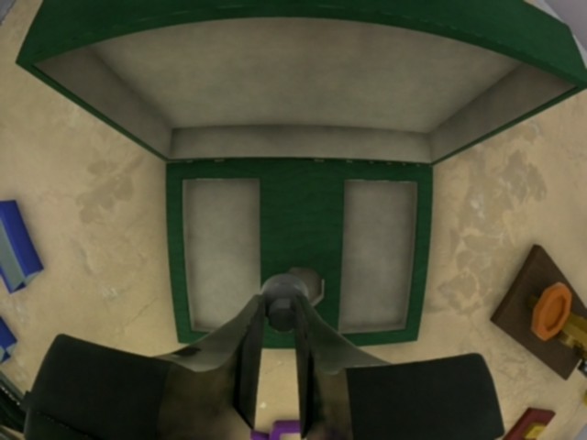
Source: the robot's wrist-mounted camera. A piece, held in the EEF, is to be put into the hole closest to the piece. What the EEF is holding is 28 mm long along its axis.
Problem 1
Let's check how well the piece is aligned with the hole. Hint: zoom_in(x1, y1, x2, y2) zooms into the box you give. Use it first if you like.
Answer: zoom_in(220, 240, 370, 390)
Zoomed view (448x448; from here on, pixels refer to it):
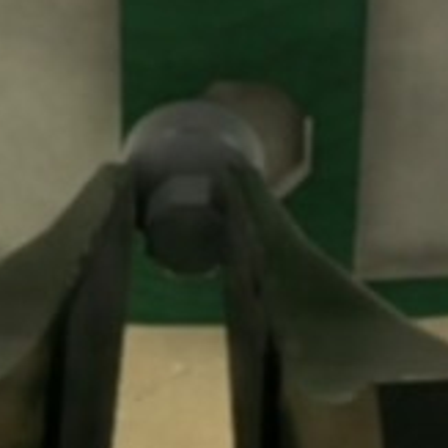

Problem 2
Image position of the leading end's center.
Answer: x=192, y=162

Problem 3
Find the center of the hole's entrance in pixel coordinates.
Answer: x=242, y=149

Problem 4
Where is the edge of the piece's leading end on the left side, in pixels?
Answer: x=123, y=165

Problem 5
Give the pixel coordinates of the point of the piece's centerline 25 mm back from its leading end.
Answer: x=190, y=234

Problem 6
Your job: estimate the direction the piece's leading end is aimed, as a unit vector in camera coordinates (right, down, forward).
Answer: [-0.01, -0.23, 0.97]

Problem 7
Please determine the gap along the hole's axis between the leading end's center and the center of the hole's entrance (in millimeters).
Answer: 21 mm

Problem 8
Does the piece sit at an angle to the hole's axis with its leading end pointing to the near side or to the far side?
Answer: Near side

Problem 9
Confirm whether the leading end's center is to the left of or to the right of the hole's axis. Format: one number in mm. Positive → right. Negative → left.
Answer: -10

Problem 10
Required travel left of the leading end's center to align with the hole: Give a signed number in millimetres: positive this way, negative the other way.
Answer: -10

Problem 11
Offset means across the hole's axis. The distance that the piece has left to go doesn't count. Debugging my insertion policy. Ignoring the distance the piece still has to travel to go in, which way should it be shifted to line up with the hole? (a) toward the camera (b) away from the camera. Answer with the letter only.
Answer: b

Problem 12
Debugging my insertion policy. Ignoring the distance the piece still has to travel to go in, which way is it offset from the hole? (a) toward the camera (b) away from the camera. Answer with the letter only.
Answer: a
